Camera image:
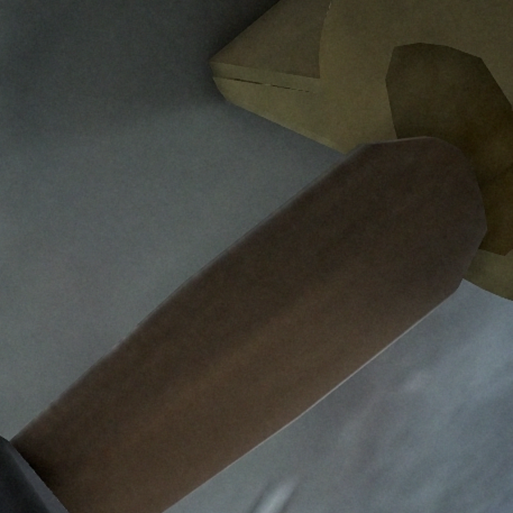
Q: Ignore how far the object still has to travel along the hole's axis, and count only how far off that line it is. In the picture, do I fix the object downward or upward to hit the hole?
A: Fix it upward in the picture.

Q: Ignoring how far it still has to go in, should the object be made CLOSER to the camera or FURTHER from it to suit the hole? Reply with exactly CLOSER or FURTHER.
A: CLOSER

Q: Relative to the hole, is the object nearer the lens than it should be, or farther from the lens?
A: Farther

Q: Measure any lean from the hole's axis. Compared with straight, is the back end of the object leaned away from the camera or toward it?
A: Away from the camera

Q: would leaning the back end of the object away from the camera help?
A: no

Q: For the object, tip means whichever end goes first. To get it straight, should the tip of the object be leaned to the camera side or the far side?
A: Lean it 5° to the far side.
